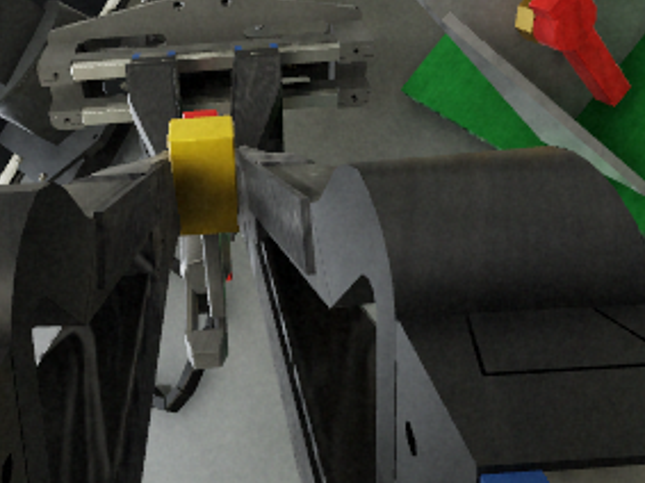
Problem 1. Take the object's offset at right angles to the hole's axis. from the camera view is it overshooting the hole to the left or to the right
to the right
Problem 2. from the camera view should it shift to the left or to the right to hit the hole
to the left
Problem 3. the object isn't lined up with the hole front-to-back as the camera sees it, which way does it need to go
back, away from the camera
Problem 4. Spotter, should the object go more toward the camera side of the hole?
No
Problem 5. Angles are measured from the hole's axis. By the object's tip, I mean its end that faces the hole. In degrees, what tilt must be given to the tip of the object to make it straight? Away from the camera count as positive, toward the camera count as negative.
+3°
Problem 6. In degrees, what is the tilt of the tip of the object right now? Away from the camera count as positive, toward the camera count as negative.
-3°
